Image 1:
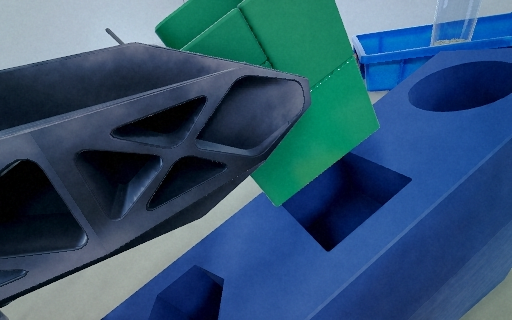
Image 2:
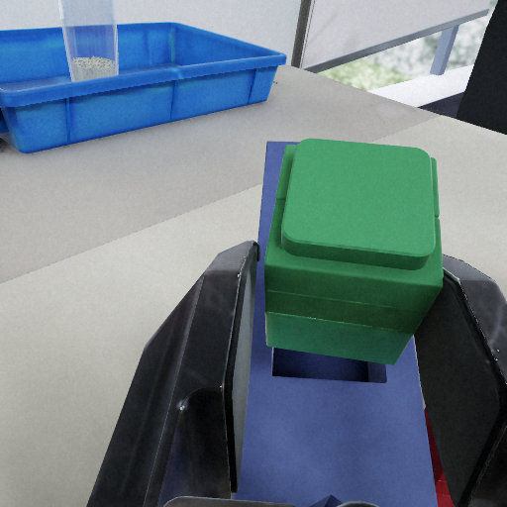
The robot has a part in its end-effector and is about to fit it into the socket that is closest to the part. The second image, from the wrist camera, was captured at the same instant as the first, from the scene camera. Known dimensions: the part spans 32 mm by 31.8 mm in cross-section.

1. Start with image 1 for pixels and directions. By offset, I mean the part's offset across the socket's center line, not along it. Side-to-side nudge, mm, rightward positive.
3.5 mm
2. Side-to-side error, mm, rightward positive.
-3.5 mm
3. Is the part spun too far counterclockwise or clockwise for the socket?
Clockwise
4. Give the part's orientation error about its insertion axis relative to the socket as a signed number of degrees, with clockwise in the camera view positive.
5.5°
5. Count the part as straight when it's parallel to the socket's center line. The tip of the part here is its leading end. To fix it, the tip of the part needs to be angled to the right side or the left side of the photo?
It needs to be angled to the left side.
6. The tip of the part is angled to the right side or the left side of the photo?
It is angled to the right side.
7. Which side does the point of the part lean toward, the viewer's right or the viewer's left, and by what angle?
The viewer's right, 3.4°
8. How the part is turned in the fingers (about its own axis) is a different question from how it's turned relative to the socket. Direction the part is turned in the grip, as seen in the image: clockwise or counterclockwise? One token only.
clockwise
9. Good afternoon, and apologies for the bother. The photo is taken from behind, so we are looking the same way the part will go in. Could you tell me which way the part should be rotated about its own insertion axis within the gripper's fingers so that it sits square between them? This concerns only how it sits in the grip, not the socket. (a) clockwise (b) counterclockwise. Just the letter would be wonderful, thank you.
b
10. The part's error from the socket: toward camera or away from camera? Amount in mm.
Toward camera, 0.9 mm.
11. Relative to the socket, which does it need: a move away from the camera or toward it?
away
